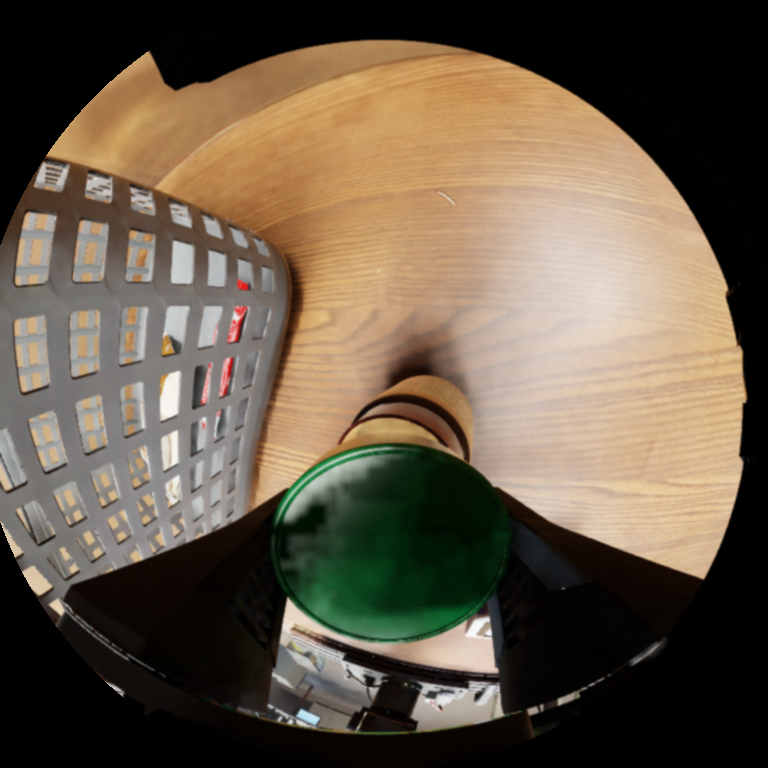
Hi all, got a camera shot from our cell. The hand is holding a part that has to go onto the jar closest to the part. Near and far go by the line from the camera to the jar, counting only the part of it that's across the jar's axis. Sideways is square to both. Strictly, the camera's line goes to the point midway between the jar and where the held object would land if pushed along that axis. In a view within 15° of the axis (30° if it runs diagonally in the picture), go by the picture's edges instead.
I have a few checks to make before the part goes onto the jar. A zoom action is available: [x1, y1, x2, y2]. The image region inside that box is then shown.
[220, 260, 590, 630]
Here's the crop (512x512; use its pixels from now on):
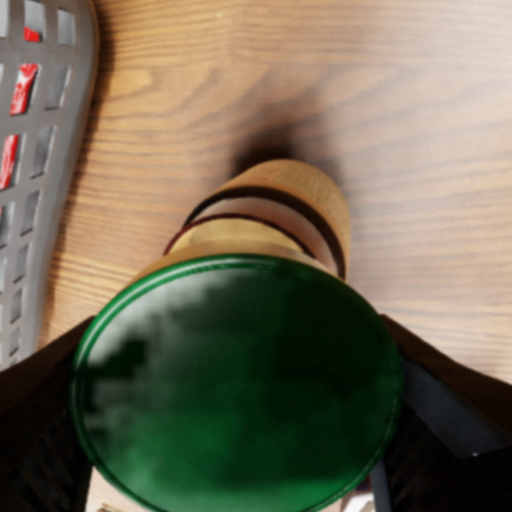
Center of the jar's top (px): [239, 299]
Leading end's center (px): [235, 377]
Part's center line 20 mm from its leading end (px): [238, 421]
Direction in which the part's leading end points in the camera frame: [-0.01, 0.07, 1.00]
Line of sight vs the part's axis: 26°
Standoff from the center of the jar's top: 37.6 mm
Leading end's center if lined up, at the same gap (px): [193, 371]
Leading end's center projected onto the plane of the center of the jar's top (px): [272, 301]

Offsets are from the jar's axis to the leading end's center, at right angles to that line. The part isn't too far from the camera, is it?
No, it isn't.

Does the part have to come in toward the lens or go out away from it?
out

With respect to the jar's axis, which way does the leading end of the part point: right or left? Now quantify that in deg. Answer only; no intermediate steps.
Left, 11°

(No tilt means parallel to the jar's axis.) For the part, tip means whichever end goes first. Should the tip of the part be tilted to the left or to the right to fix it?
The tip should be tilted to the right.

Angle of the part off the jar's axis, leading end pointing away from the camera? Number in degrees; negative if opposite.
+22

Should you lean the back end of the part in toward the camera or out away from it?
away
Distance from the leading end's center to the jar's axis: 10.9 mm
